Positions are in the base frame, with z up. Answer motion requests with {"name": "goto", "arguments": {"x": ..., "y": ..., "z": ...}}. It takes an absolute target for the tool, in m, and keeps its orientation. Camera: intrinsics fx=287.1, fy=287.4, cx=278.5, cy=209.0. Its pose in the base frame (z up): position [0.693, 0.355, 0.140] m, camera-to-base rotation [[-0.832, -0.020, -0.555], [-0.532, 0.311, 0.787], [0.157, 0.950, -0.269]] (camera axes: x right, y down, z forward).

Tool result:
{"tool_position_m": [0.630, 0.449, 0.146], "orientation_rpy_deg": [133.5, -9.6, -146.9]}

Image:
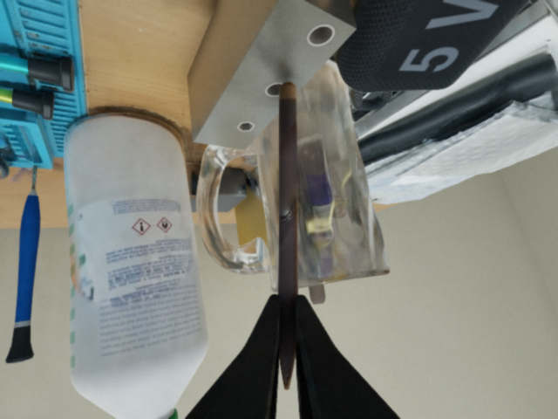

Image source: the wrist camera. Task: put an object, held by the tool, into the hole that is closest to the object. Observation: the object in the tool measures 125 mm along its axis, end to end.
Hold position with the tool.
{"name": "goto", "arguments": {"x": 0.630, "y": 0.449, "z": 0.146}}

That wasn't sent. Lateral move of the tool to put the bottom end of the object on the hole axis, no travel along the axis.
{"name": "goto", "arguments": {"x": 0.631, "y": 0.456, "z": 0.146}}
